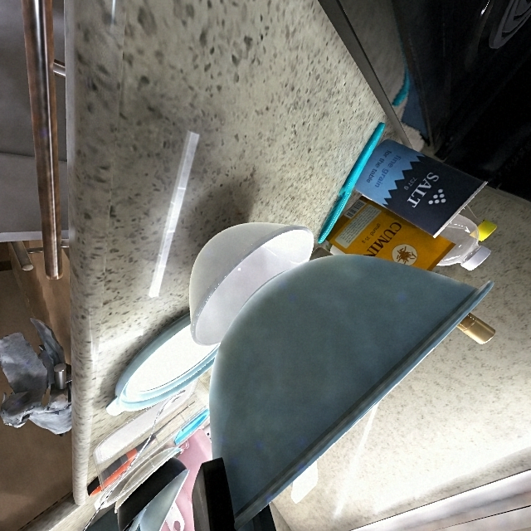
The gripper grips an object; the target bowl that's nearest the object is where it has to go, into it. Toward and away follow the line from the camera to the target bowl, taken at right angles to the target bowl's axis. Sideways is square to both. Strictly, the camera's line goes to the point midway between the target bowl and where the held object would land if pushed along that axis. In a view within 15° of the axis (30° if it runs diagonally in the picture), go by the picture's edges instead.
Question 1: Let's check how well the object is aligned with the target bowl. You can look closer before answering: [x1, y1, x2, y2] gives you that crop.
[90, 160, 380, 450]
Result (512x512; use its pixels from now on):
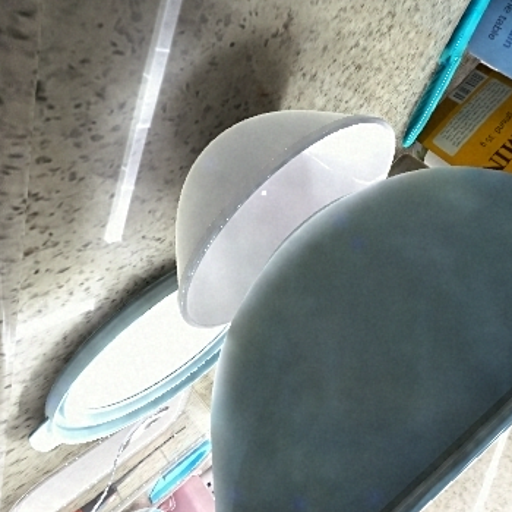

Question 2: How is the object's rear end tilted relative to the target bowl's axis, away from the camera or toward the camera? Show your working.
If it were straight, the object would be seen about 76° from end-on
It's seen about 65° from end-on
Its rear end leans 76 - 65 = 11° toward the camera, so its leading end points away from the camera
Answer: toward

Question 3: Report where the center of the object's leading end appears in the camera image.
(331, 259)

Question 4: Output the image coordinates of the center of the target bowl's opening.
(299, 231)

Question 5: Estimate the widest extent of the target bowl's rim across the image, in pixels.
266 px

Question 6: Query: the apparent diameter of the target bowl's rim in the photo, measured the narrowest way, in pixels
95 px

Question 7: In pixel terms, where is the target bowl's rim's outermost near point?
(255, 187)

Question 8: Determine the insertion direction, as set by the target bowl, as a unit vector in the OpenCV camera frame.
[-0.68, -0.62, 0.40]

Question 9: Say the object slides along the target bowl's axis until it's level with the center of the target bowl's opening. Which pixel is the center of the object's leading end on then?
(298, 226)

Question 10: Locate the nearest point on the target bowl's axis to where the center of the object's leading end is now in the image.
(331, 263)

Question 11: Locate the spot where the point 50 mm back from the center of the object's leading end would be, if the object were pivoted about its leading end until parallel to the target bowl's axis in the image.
(418, 346)
